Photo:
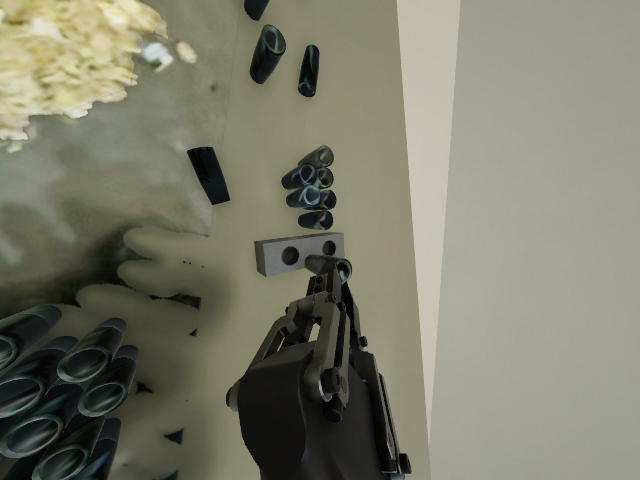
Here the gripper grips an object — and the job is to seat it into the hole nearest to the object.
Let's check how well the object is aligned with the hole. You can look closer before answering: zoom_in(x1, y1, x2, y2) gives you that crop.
zoom_in(270, 200, 370, 300)
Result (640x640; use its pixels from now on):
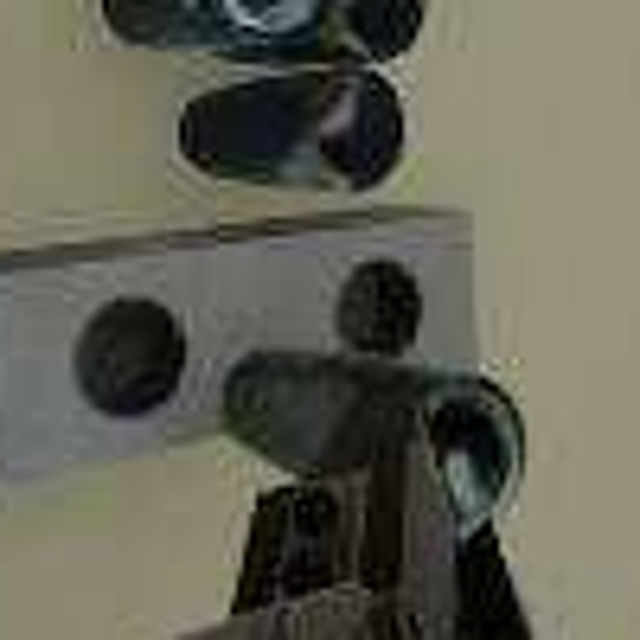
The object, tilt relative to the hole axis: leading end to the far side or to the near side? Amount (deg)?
far side, 1 deg
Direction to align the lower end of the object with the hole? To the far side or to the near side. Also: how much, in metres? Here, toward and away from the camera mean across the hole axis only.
near side, 0.0138 m
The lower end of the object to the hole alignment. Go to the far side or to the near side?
near side
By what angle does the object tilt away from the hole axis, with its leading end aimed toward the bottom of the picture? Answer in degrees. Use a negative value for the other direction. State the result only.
0
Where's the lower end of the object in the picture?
[267, 399]
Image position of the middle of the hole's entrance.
[132, 358]
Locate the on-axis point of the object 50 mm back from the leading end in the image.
[454, 457]
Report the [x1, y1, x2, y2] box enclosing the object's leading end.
[220, 345, 313, 453]
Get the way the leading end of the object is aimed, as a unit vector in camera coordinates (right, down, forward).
[-0.56, -0.06, 0.83]
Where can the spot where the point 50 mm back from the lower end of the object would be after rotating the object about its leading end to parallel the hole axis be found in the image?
[458, 456]
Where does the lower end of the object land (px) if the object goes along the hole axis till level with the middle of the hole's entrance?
[194, 377]
